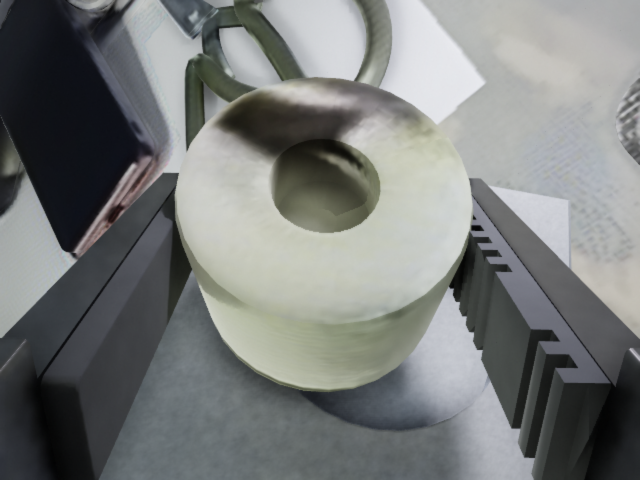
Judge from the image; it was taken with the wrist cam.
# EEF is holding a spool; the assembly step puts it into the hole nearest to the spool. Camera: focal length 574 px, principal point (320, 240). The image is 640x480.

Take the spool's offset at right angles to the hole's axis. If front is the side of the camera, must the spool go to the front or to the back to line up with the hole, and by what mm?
To the front, 0.9 mm.

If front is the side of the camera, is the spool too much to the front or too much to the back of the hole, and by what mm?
Too much to the back, 0.9 mm.

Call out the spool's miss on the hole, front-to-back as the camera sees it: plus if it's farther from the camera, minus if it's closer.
+0.9 mm

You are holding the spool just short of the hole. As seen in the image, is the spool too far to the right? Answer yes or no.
No

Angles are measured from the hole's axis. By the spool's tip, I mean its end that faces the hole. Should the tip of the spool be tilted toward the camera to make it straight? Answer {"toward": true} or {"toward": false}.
{"toward": true}

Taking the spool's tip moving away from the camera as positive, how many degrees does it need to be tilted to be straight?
-5°
